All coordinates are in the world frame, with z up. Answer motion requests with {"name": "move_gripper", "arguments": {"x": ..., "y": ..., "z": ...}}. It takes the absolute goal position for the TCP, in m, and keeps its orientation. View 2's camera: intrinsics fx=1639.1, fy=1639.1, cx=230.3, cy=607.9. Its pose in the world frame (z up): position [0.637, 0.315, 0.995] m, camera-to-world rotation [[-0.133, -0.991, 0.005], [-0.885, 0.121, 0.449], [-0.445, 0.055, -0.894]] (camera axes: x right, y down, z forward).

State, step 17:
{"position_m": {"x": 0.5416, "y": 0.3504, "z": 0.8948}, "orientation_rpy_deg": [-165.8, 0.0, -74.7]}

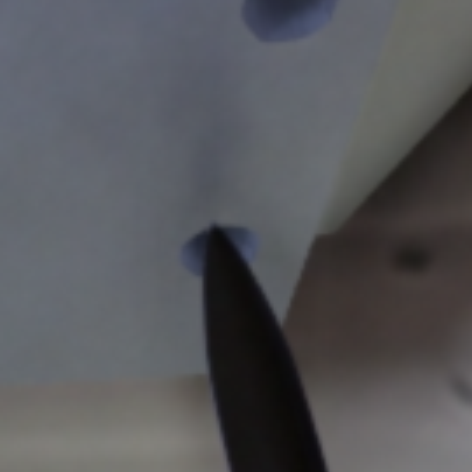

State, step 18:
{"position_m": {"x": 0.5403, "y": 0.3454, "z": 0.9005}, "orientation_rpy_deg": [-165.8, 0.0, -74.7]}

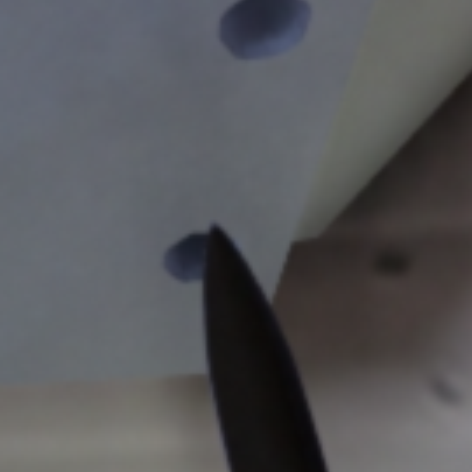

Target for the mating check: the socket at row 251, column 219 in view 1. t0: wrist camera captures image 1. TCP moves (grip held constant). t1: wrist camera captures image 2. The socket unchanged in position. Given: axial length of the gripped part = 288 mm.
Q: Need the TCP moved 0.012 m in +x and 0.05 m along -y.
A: {"name": "move_gripper", "arguments": {"x": 0.5523, "y": 0.2954, "z": 0.9005}}
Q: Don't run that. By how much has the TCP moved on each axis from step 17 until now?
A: {"x": -0.0013, "y": -0.0050, "z": 0.0057}
